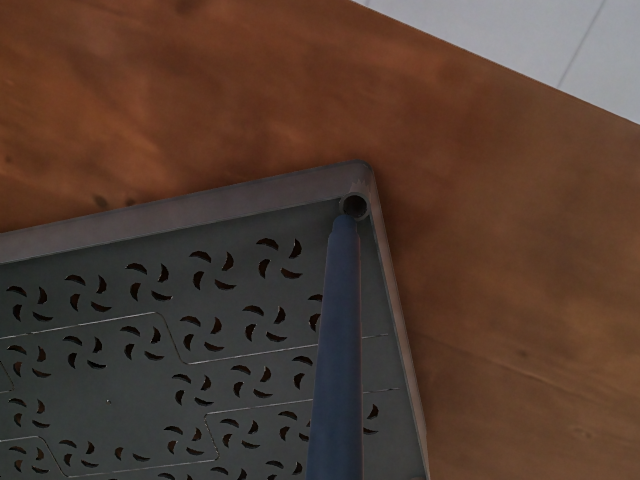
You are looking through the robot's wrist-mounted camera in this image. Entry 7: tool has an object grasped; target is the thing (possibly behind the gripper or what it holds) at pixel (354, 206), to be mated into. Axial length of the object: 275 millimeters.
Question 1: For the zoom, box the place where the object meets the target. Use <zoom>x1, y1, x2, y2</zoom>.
<zoom>300, 160, 410, 270</zoom>
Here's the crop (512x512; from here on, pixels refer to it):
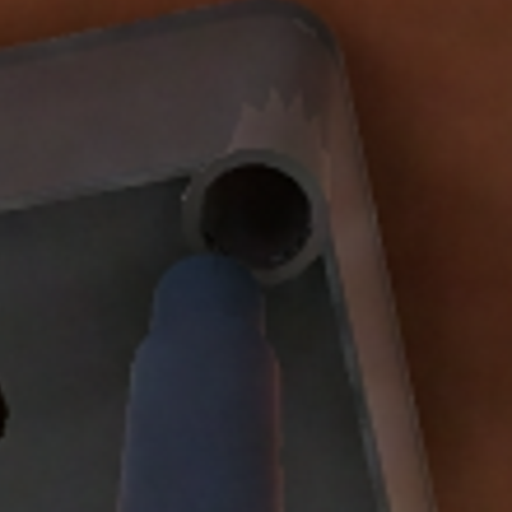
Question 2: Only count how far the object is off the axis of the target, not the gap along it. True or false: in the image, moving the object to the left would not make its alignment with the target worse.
False
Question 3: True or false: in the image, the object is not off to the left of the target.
False
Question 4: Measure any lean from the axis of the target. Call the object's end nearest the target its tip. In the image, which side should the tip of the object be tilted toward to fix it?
Right
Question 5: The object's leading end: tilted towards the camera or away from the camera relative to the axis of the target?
Towards
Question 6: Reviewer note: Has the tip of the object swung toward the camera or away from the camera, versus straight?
The tip has swung 4° toward the camera.
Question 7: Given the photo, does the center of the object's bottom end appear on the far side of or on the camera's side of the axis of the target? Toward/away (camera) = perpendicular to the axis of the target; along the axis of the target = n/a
Far side
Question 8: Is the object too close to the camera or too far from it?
Too far
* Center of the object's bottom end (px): (208, 304)
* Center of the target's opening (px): (255, 218)
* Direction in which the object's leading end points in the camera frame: [0.06, -0.46, 0.88]
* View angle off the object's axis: 26°
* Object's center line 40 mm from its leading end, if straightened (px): (190, 457)
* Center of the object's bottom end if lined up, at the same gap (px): (254, 226)
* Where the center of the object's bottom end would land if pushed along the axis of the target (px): (209, 295)
